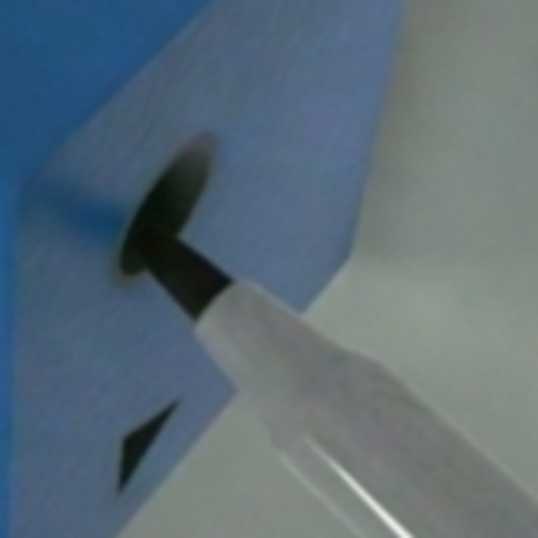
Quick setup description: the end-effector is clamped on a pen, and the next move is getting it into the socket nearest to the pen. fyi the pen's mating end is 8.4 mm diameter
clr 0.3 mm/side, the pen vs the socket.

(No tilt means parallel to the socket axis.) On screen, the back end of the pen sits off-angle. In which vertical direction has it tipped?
Down
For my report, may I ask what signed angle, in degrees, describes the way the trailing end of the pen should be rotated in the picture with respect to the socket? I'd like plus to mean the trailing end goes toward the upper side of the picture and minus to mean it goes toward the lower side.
+12°
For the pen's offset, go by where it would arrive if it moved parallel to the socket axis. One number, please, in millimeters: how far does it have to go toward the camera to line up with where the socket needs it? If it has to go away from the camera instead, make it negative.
-3 mm
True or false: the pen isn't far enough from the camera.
True
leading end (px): [137, 230]
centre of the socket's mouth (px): [165, 211]
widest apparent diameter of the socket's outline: 151 px
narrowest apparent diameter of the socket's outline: 47 px
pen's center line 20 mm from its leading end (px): [382, 456]
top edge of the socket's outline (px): [205, 148]
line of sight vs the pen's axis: 72°
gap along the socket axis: 0 mm
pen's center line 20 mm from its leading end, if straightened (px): [425, 397]
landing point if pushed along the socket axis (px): [135, 229]
